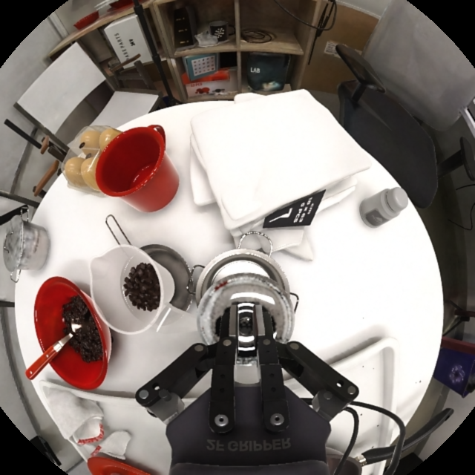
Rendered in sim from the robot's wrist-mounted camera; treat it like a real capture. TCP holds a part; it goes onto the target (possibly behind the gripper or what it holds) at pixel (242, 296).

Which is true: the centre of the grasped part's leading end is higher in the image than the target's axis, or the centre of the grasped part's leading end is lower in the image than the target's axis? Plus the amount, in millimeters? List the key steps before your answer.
Leading end at [245, 321], target at [242, 296]
Gap along the axis ≈ 15.0 mm
Pushed straight on, it lands at [245, 318]
Its miss has a component of 22.2 px down in the image
Scale that way ≈ 0.96 px/mm
Offset = 22.2 / 0.96 = 23.1 mm
=> lower, 23.1 mm
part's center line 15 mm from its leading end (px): [246, 325]
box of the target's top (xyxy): [195, 248, 290, 341]
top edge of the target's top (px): [242, 248]
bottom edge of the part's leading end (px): [245, 365]
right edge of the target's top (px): [290, 294]
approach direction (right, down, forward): [0.02, 0.18, 0.98]
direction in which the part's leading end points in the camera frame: [0.02, 0.18, 0.98]
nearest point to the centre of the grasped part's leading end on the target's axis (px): [242, 297]
